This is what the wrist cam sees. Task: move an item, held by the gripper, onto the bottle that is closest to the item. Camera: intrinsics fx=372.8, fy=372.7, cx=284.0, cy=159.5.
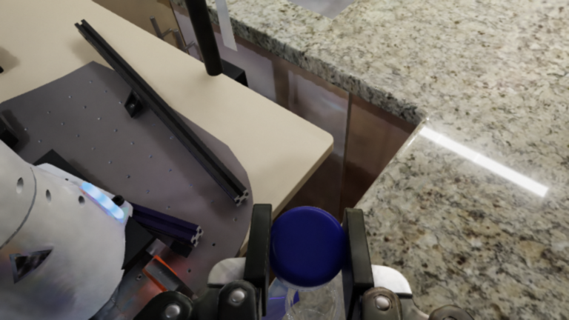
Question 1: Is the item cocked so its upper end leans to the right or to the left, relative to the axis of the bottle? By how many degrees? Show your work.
Bottom at [304, 254]
20 mm back along its center line: [307, 244]
If it were straight, that would be at [302, 236]
The difference has a component of 4.5 px to the right
At about 2.67 px/mm, that's 4.5 / 2.67 = 1.7 mm
Its upper end leans asin(1.7 / 20) = 5° that way, so its bottom points to the left
Answer: Right, 5°
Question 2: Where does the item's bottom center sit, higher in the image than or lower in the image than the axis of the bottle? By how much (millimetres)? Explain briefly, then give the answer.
Bottom at [304, 254], bottle at [312, 294]
Gap along the axis ≈ 40.3 mm
Pushed straight on, it lands at [307, 281]
Its miss has a component of 13.2 px toward the top of the picture
Scale that way ≈ 2.02 px/mm
Offset = 13.2 / 2.02 = 6.5 mm
Answer: Higher, 6.5 mm
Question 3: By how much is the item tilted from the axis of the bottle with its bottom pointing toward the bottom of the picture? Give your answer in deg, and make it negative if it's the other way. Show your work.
Bottom at [304, 254]
20 mm back along its center line: [307, 244]
If it were straight, that would be at [302, 236]
The difference has a component of 8.1 px toward the bottom of the picture
At about 2.54 px/mm, that's 8.1 / 2.54 = 3.2 mm
Its upper end leans asin(3.2 / 20) = 9° that way, so its bottom points toward the top of the picture
Answer: -9
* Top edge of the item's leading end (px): [303, 219]
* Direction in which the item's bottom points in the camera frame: [0.00, 0.42, 0.91]
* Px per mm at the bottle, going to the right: 2.0
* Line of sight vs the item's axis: 11°
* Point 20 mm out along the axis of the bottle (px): [311, 283]
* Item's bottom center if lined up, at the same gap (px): [310, 269]
